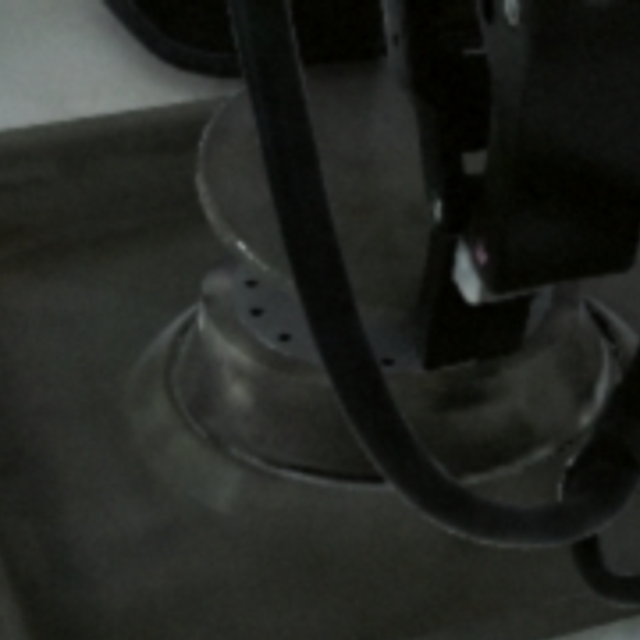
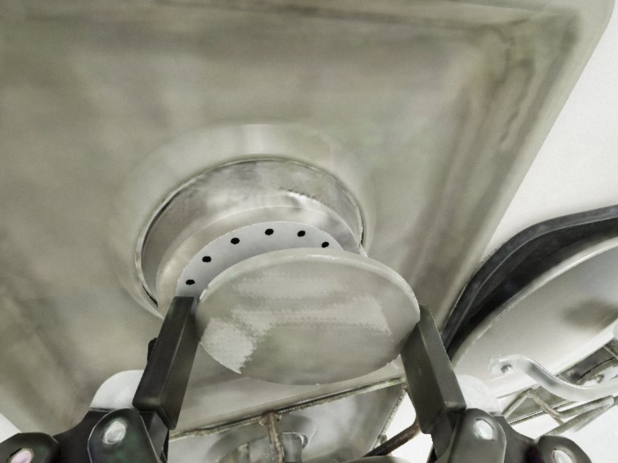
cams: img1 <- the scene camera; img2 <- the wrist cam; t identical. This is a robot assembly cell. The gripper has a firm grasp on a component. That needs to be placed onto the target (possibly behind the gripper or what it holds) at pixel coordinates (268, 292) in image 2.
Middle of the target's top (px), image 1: (393, 284)
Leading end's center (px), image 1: (393, 192)
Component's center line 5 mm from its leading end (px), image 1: (396, 174)
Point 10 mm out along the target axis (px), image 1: (392, 243)
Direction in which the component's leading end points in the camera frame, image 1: [-0.21, 0.61, 0.76]
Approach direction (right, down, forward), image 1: [-0.05, 0.78, 0.63]
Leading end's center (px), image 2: (307, 324)
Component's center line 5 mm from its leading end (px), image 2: (308, 336)
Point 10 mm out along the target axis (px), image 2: (273, 312)
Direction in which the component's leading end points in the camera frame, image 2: [-0.02, -0.65, 0.76]
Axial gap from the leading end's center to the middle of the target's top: 14.7 mm
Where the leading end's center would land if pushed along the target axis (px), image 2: (297, 296)
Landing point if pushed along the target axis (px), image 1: (395, 253)

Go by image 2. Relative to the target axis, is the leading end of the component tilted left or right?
Right

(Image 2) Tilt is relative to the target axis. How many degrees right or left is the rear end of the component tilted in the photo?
15° left.

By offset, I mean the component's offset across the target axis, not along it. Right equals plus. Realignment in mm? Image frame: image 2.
-10.8 mm

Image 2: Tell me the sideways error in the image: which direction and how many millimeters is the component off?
Right, 10.8 mm

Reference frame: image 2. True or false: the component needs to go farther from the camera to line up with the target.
False

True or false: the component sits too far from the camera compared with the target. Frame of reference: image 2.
True
